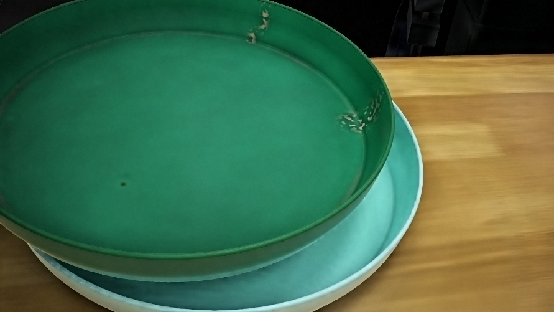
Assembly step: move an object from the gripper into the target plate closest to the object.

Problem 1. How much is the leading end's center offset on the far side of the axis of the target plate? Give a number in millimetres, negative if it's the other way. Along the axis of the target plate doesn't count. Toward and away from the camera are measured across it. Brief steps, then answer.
Leading end at [183, 133], target plate at [221, 141]
Gap along the axis ≈ 2.2 mm
Pushed straight in, it lands at [183, 137]
Its miss has a component of 4.0 px to the far side
Scale that way ≈ 1.46 px/mm
Offset = 4.0 / 1.46 = 2.7 mm
Answer: 2.7
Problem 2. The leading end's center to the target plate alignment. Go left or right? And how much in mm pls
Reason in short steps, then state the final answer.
Leading end at [183, 133], target plate at [221, 141]
Gap along the axis ≈ 2.2 mm
Pushed straight in, it lands at [183, 137]
Its miss has a component of 38.0 px left
Scale that way ≈ 2.25 px/mm
Offset = 38.0 / 2.25 = 16.9 mm
Answer: Right, 16.9 mm
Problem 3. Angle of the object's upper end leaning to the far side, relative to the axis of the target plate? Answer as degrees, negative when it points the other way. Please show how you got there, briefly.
If it were straight, the object would be seen about 49° from end-on
It's seen about 50° from end-on
Its upper end leans 50 - 49 = 1° to the far side, so its leading end points to the near side
Answer: 1
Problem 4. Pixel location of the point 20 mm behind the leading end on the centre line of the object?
[182, 97]
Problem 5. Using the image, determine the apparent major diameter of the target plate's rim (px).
413 px
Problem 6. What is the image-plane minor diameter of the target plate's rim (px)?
276 px
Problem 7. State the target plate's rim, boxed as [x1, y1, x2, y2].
[6, 32, 419, 308]
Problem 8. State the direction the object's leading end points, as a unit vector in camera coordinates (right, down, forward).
[-0.11, 0.77, 0.63]
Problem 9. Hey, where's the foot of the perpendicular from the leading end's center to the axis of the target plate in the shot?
[221, 137]
